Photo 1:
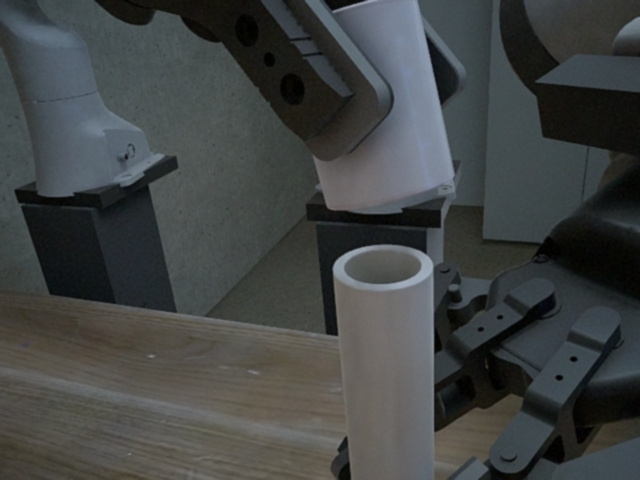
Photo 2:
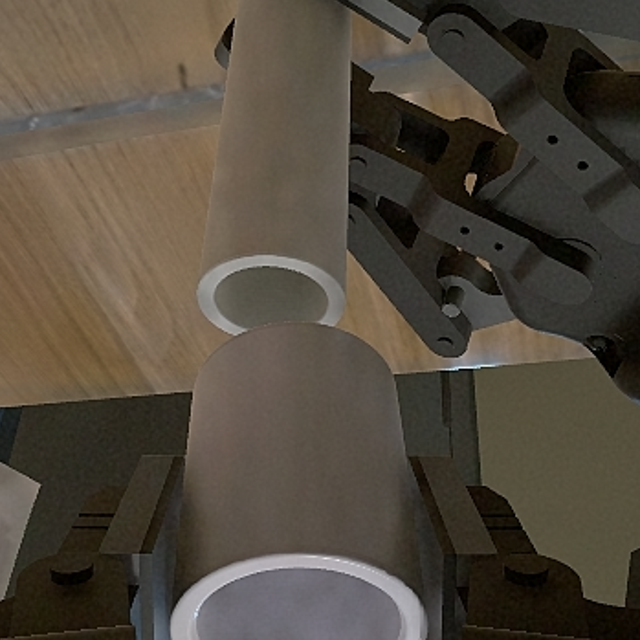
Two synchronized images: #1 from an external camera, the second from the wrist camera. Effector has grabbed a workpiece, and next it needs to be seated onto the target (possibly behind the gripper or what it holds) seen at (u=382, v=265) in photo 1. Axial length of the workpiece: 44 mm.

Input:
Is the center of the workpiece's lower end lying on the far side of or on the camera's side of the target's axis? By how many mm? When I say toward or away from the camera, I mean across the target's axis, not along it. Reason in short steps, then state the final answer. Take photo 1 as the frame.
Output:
Photo 1: leading end at (389, 191), target at (382, 265)
Photo 2: leading end at (294, 397), target at (270, 303)
Let g be the gap along the axis, d the offset away from photo 1's camera, and s the offset to the right in photo 1
s ≈ 2.6 mm
In photo 1 it looks 19.1 mm out along the axis: 0.89 g + 0.46 d = 19.1
In photo 2 it looks 5.3 mm across the axis (right is positive): 0.83 d + 0.55 s = 5.3
Solving: g = 19.1 mm, d = 4.7 mm
Final answer: Far side, 4.7 mm

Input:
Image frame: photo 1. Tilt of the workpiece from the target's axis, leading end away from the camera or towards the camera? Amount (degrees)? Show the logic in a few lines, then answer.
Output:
If it were straight, the workpiece would be seen about 71° from end-on
It's seen about 81° from end-on
Its rear end leans 81 - 71 = 10° away from the camera, so its leading end points towards the camera
Final answer: Towards, 10°

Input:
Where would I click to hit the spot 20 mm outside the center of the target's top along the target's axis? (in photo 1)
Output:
(379, 194)

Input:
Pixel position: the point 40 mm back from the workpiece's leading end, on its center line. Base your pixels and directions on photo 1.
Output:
(352, 35)

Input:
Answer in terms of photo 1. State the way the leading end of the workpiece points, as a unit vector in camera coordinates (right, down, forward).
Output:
[0.26, 0.94, 0.20]

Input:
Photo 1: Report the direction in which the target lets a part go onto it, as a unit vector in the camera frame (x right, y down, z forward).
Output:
[0.08, 0.91, 0.41]

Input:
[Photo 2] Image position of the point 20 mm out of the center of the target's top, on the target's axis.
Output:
(262, 400)

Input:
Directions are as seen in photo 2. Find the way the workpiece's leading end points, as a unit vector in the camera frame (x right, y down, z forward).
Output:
[0.00, -0.58, 0.81]

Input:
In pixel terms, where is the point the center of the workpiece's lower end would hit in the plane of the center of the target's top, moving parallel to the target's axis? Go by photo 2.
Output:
(300, 304)

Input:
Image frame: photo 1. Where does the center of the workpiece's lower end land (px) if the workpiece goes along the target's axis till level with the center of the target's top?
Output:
(391, 257)

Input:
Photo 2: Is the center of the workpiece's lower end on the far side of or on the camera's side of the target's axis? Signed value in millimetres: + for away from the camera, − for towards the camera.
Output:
-0.3
